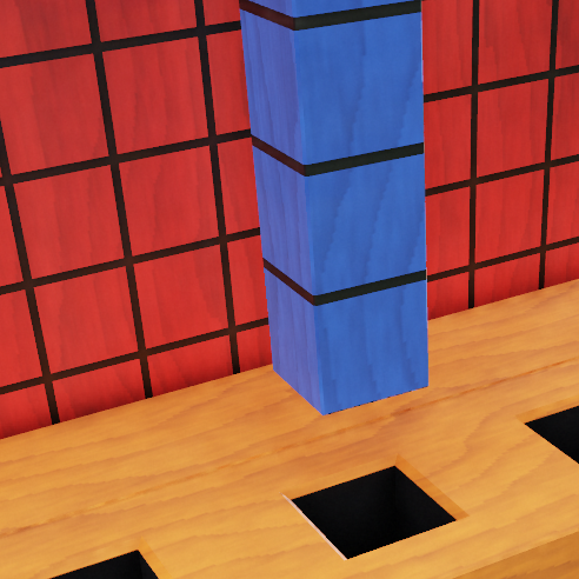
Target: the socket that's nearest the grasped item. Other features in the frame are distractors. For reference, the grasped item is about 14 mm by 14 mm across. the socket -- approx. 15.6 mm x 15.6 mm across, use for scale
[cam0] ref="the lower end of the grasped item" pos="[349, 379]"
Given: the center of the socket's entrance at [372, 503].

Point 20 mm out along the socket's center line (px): [367, 359]
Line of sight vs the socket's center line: 56 degrees
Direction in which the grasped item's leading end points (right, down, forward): [0.04, 0.84, 0.54]

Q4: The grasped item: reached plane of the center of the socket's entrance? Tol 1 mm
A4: No
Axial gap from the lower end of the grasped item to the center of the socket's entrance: 16.1 mm
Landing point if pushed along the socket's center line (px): [355, 492]

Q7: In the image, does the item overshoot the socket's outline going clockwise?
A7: Yes.

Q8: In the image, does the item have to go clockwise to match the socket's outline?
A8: No.

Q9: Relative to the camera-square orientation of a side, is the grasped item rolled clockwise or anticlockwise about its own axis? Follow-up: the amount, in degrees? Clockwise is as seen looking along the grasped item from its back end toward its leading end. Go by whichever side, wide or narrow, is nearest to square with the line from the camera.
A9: Anticlockwise, 25 degrees

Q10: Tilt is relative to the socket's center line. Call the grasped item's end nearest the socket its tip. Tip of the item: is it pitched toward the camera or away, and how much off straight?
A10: Toward, 2°

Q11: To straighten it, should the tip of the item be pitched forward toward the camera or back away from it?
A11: The tip should be pitched back away from the camera.

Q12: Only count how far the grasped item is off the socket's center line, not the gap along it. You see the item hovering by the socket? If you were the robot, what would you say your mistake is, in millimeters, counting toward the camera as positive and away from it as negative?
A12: -2.7 mm

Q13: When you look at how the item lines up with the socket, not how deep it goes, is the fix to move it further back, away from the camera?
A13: No
